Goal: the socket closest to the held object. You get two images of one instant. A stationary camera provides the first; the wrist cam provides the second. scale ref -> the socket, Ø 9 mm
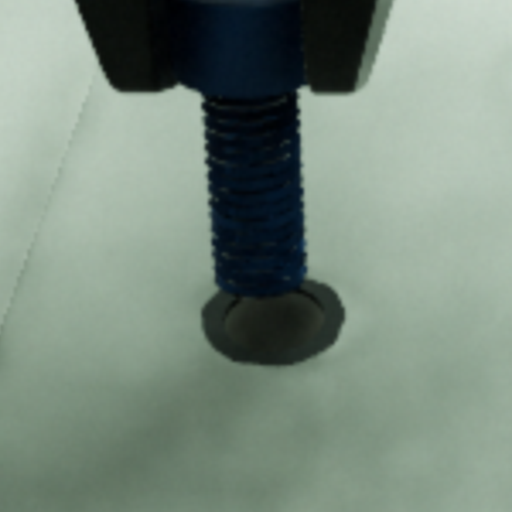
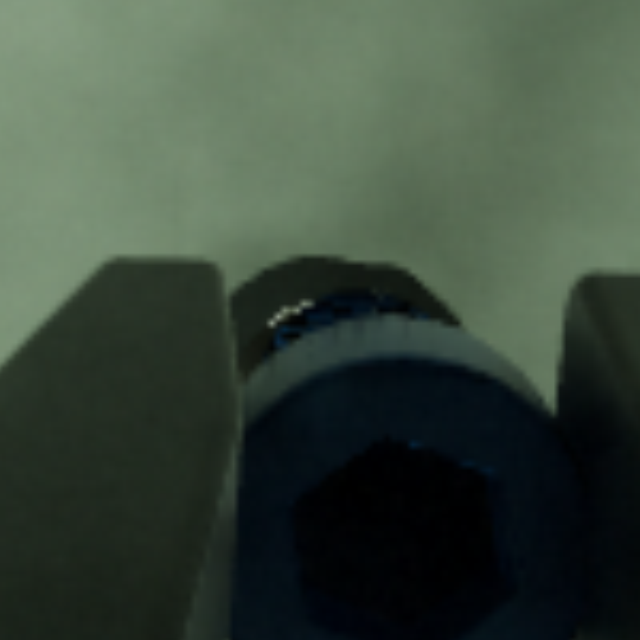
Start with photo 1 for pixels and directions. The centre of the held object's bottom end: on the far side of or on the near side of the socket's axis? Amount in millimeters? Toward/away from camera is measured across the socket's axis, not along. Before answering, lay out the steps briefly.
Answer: Leading end at [261, 279], socket at [273, 317]
Gap along the axis ≈ 5.2 mm
Pushed straight in, it lands at [266, 323]
Its miss has a component of 4.5 px to the near side
Scale that way ≈ 7.35 px/mm
Offset = 4.5 / 7.35 = 0.6 mm
Answer: near side, 0.6 mm

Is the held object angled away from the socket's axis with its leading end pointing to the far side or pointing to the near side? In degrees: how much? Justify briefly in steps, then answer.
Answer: Leading end at [261, 279]
20 mm back along its center line: [248, 70]
If it were straight, that would be at [240, 95]
The difference has a component of 28.2 px to the far side
At about 6.95 px/mm, that's 28.2 / 6.95 = 4.1 mm
Its rear end leans asin(4.1 / 20) = 12° that way, so its leading end points to the near side
Answer: near side, 12 deg

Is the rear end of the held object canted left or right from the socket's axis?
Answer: right

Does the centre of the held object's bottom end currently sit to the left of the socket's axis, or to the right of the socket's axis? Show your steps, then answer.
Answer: Leading end at [261, 279], socket at [273, 317]
Gap along the axis ≈ 5.2 mm
Pushed straight in, it lands at [266, 323]
Its miss has a component of 8.2 px left
Scale that way ≈ 11.17 px/mm
Offset = 8.2 / 11.17 = 0.7 mm
Answer: left
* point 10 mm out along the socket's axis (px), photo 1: [264, 233]
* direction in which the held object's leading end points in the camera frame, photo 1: [-0.04, 0.87, 0.50]
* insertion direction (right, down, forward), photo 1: [-0.03, 0.75, 0.67]
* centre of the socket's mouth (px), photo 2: [336, 406]
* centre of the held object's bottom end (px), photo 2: [357, 386]
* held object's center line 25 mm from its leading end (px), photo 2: [395, 528]
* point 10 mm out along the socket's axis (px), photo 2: [349, 402]
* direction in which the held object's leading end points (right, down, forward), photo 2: [0.02, -0.07, 1.00]
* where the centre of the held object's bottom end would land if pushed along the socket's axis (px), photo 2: [350, 388]
